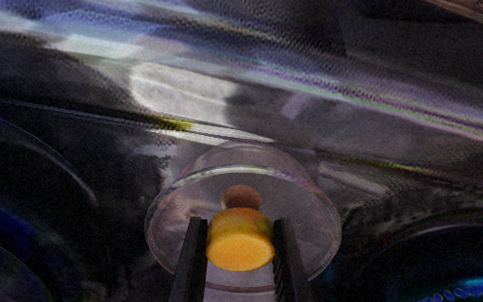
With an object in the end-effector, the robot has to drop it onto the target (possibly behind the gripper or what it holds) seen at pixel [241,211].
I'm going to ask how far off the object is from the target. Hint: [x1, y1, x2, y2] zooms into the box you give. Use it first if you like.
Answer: [180, 160, 290, 270]
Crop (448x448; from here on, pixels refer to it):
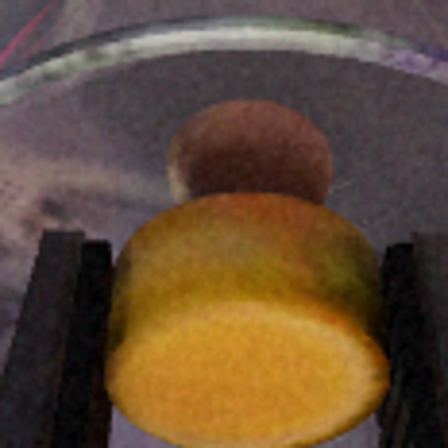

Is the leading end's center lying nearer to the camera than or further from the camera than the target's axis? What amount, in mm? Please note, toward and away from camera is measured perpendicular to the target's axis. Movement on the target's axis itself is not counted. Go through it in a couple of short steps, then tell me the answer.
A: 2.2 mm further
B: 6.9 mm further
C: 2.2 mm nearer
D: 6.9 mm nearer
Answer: Leading end at [247, 274], target at [250, 206]
Gap along the axis ≈ 17.0 mm
Pushed straight on, it lands at [250, 171]
Its miss has a component of 35.1 px nearer to the camera
Scale that way ≈ 5.11 px/mm
Offset = 35.1 / 5.11 = 6.9 mm
So: D

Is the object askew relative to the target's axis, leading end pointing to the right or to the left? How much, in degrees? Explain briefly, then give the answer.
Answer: Leading end at [247, 274]
10 mm back along its center line: [245, 350]
If it were straight, that would be at [244, 348]
The difference has a component of 0.6 px to the right
At about 8.92 px/mm, that's 0.6 / 8.92 = 0.1 mm
Its back end leans asin(0.1 / 10) = 1° that way, so its leading end points to the left
So: Left, 1°
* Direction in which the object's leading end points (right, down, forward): [0.02, -0.58, 0.82]
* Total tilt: 3°
